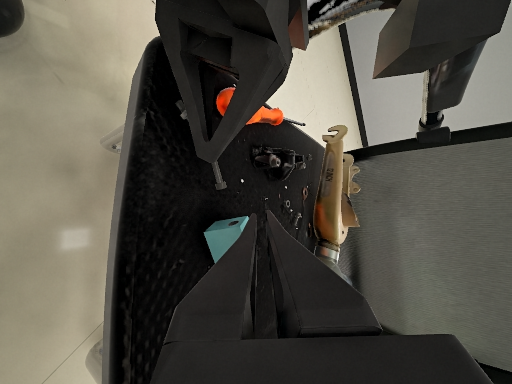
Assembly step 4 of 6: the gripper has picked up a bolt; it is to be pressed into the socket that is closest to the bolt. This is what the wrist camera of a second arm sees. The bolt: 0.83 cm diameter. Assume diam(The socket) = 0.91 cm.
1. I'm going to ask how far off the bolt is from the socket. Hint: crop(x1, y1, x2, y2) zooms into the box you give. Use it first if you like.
crop(190, 150, 290, 250)
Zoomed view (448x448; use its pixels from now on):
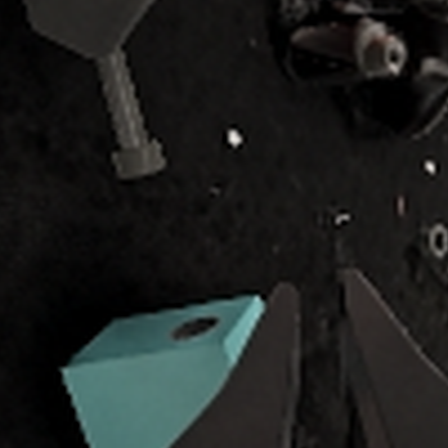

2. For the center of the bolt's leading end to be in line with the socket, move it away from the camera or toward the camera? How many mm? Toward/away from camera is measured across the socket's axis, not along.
Hard to tell from this view: probably between 3 mm toward and 9 mm away. I'd look again from closer, or from another side.

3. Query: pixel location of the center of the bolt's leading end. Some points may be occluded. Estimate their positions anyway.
[143, 174]

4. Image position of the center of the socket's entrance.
[194, 327]

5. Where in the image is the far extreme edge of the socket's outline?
[192, 320]

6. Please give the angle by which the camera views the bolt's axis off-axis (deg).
82°

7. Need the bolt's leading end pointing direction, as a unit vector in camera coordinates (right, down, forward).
[0.23, 0.95, 0.21]

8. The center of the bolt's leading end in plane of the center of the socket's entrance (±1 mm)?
no

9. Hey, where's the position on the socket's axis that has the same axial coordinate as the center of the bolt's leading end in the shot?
[145, 173]

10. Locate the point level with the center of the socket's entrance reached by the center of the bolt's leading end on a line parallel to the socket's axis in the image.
[193, 328]
